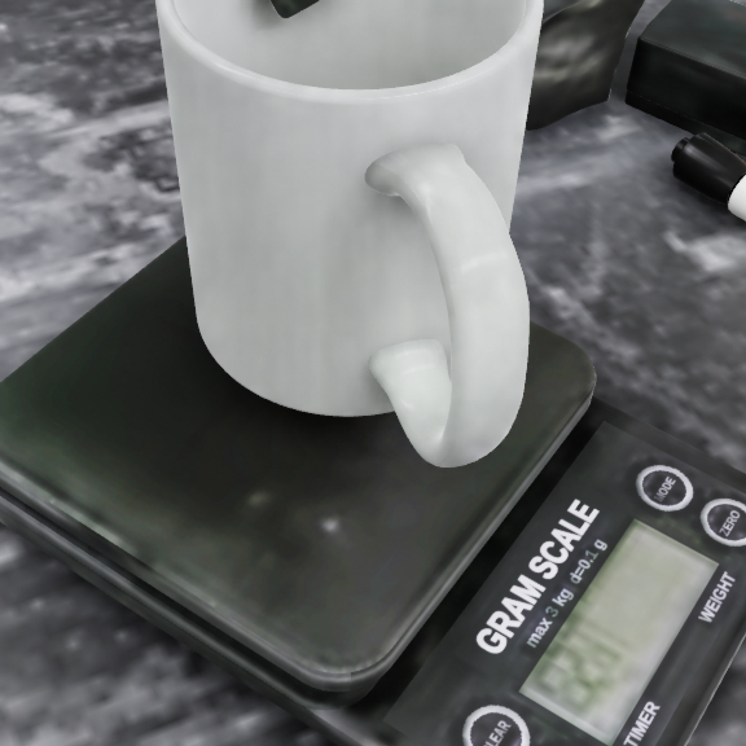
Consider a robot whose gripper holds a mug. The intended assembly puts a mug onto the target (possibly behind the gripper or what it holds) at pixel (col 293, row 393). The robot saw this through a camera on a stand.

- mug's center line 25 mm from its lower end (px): [347, 236]
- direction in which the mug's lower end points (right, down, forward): [-0.05, 0.65, 0.76]
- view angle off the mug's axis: 45°
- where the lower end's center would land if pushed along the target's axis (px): [345, 341]
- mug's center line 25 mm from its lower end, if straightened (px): [350, 236]
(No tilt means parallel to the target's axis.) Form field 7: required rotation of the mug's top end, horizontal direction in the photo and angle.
Right, 2°
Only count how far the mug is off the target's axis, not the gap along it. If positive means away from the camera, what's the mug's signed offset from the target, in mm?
+19.8 mm
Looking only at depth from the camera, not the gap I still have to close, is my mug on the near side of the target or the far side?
It's on the far side.
